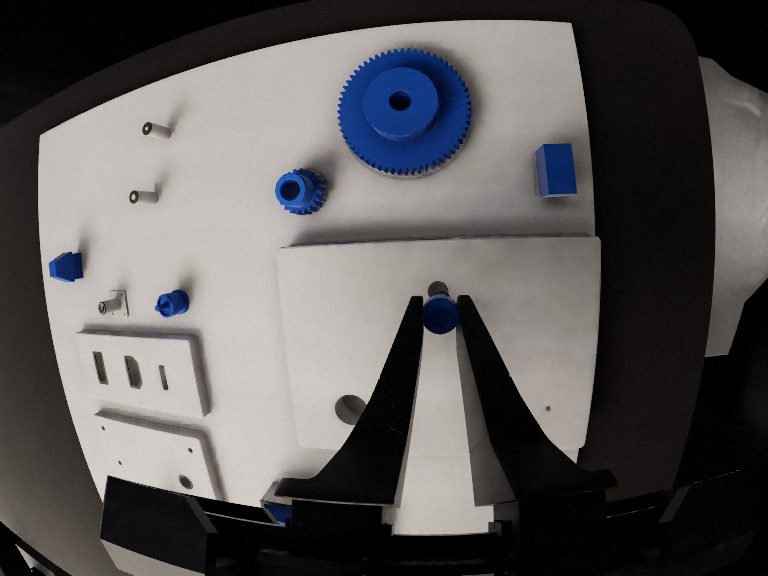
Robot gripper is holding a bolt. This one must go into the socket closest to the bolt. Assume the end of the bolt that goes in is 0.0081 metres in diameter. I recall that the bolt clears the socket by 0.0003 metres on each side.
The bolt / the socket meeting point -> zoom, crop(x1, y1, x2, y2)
crop(380, 240, 480, 340)
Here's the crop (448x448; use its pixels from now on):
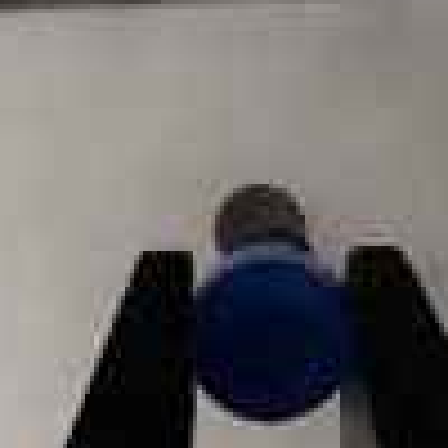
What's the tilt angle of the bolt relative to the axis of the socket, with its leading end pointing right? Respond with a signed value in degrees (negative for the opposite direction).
0
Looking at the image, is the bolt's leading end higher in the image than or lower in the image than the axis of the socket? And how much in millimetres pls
1.9 mm lower
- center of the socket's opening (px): (261, 229)
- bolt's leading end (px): (275, 273)
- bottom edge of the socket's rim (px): (259, 274)
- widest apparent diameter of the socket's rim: 91 px
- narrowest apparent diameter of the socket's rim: 89 px
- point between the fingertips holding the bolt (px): (251, 279)
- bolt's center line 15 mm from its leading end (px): (272, 307)
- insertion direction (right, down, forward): [0.16, -0.15, 0.98]
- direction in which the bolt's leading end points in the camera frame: [0.16, -0.16, 0.97]
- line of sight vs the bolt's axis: 11°
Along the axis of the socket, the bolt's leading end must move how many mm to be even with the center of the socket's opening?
Unclear from nearly end-on: probably 10 to 28 mm. A side view would settle it.
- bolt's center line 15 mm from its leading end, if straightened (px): (271, 306)
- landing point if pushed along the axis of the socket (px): (278, 248)
